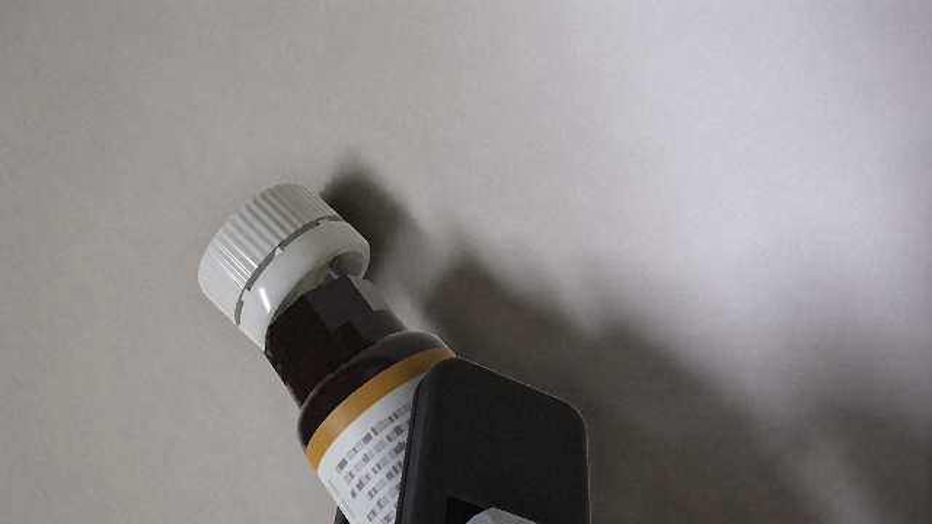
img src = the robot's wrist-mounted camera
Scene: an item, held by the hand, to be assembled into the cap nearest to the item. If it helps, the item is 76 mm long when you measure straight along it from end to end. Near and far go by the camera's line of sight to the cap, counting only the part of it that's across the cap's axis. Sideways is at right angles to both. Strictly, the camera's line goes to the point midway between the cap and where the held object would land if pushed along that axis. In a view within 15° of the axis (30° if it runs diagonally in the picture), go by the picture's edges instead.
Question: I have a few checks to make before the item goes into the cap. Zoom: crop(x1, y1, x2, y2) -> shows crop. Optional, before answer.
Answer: crop(110, 94, 540, 524)
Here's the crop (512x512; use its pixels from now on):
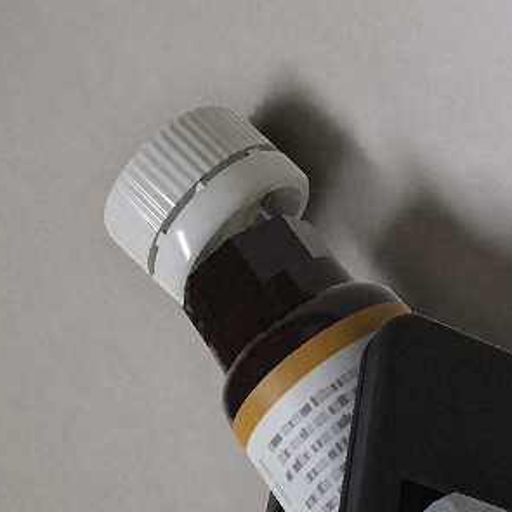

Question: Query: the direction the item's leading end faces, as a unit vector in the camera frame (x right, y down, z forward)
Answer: [-0.59, -0.72, 0.36]

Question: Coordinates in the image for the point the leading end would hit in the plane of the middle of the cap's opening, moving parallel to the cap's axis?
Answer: (220, 240)

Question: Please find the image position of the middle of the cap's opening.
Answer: (248, 242)

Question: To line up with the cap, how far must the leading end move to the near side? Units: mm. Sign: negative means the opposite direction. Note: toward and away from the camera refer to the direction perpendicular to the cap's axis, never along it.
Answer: -7.3

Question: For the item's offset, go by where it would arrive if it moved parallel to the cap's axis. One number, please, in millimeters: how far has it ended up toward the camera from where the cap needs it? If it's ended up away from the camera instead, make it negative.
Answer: +7.3 mm

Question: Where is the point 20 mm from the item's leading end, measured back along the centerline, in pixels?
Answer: (341, 395)

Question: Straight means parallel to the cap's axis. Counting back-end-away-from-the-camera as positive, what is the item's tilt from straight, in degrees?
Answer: -4.9 degrees

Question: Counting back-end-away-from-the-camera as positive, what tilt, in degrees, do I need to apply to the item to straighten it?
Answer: 4.9 degrees

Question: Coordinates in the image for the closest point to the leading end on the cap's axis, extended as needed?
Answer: (272, 265)

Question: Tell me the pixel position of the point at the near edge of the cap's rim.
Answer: (228, 223)

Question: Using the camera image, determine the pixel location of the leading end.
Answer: (246, 264)

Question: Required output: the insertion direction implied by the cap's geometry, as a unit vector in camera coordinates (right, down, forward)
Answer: [-0.73, -0.63, 0.26]

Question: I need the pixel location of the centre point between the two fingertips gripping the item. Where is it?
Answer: (415, 428)

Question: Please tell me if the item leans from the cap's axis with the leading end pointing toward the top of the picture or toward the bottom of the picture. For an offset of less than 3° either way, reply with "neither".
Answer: Up
